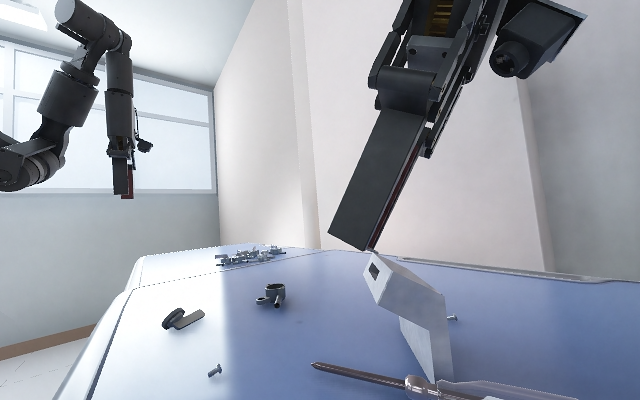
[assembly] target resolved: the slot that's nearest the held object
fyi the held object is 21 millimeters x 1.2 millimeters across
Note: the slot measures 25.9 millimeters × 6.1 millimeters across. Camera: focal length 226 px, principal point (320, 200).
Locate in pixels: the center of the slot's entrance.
(373, 270)

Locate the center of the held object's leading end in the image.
(378, 253)

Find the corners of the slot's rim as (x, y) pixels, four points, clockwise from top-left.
(372, 261), (379, 271), (375, 281), (368, 270)

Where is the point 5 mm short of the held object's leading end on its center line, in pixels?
(370, 249)

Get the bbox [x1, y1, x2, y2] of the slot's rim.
[368, 261, 379, 281]

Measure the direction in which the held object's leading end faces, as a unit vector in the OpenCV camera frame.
[0.91, 0.41, -0.06]

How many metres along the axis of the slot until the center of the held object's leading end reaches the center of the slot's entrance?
0.0019 m

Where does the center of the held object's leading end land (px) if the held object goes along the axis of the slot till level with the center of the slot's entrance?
(381, 254)

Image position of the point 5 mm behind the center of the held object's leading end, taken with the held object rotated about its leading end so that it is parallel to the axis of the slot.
(370, 249)

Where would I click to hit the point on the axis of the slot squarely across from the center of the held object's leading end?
(370, 269)

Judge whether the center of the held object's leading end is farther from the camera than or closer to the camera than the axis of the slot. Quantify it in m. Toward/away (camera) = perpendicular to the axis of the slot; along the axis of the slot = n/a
Hard to tell from this view: probably between 0.0080 m closer and 0.0020 m farther. I'd look again from closer, or from another side.

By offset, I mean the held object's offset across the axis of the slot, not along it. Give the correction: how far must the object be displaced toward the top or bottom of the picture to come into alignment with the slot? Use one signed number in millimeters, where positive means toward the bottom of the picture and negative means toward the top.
+10.5 mm

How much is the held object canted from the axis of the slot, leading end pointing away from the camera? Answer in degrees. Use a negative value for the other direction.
1
